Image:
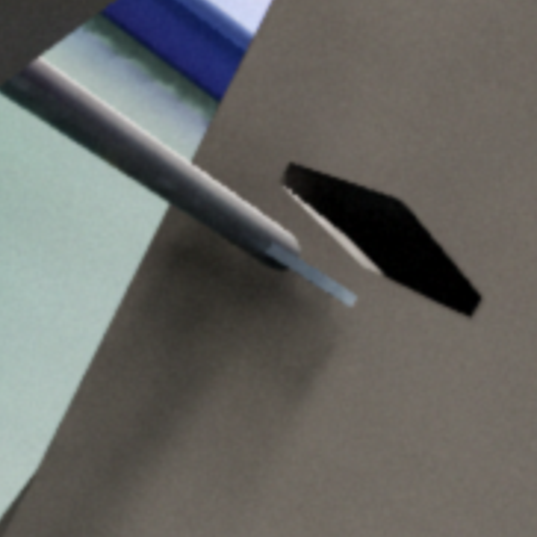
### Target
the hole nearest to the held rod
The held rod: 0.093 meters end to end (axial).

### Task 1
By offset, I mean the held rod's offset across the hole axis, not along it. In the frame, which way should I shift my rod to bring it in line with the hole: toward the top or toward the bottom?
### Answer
top

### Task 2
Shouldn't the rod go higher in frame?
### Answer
Yes

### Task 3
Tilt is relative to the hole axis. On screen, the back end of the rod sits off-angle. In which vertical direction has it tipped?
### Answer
Up

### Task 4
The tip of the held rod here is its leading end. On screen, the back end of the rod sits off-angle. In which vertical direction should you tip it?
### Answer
Down

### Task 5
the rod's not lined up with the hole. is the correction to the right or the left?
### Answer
to the right

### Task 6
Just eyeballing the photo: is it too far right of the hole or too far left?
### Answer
It's too far left.

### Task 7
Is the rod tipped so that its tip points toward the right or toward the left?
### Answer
Its tip points toward the right.

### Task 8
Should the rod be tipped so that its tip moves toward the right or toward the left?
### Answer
Its tip should move toward the left.

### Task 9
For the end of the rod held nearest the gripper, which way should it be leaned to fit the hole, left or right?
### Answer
right
